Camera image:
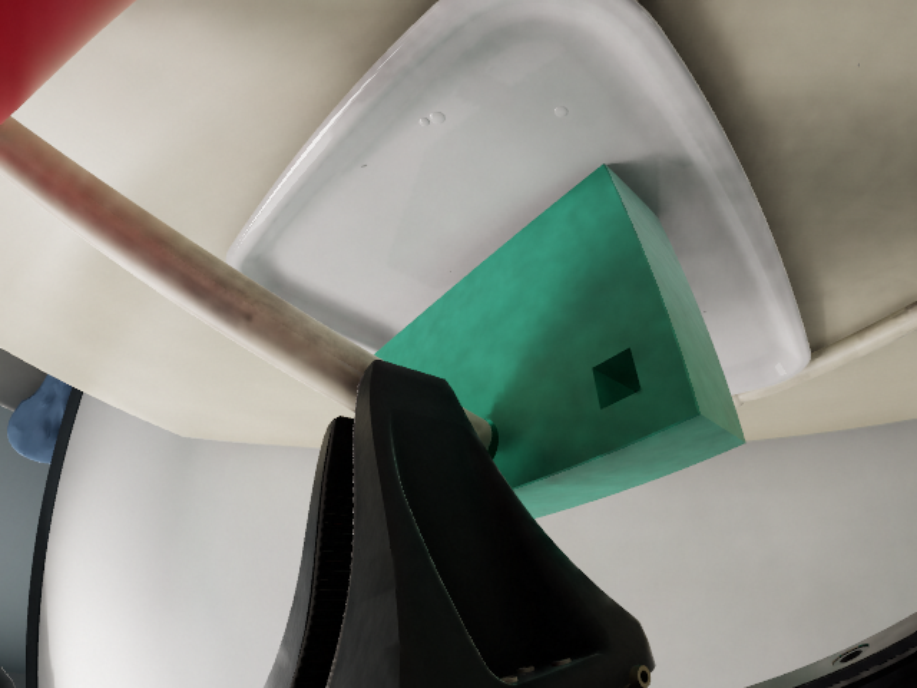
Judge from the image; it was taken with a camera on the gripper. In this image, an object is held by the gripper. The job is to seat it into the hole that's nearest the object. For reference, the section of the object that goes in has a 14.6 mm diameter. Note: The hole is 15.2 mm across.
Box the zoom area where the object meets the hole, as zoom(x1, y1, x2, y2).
zoom(290, 320, 580, 610)
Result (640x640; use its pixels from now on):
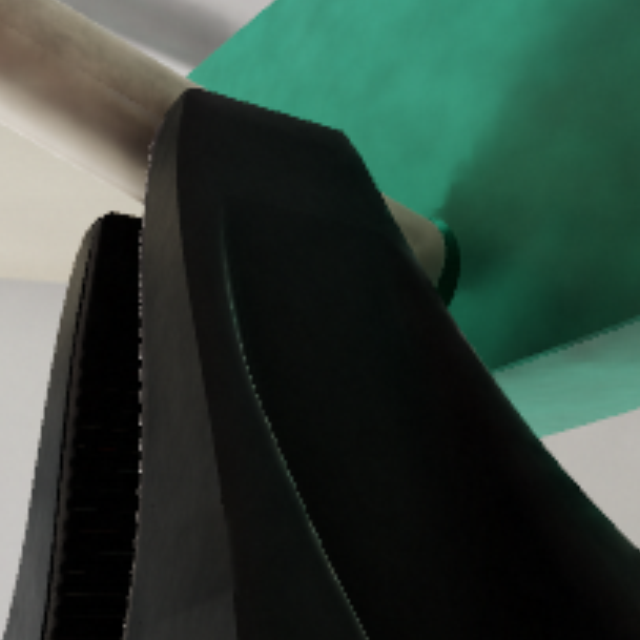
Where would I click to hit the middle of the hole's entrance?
(418, 276)
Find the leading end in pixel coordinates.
(417, 282)
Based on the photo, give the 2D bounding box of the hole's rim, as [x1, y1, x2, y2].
[379, 218, 460, 335]
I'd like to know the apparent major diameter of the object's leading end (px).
113 px
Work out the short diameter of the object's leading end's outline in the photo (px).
50 px
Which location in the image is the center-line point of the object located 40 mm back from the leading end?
(128, 119)
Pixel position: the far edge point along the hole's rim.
(382, 266)
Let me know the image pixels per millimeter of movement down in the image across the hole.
7.9
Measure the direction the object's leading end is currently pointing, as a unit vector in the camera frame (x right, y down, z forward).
[0.81, 0.51, 0.30]
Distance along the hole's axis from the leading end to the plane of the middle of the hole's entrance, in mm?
2.5 mm
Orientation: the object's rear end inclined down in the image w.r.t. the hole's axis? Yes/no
no
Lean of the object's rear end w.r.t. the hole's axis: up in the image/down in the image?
up
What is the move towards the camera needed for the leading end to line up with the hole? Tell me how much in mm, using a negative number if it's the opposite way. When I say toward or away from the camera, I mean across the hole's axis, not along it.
-3.2
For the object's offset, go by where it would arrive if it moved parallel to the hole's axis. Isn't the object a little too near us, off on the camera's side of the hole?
Yes
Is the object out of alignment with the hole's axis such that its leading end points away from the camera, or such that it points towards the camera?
towards
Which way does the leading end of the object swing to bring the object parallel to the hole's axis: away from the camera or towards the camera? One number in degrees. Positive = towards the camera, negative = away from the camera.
-12
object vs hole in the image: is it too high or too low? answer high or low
low
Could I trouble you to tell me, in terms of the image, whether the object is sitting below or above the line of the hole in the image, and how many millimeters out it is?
Below, 0.7 mm
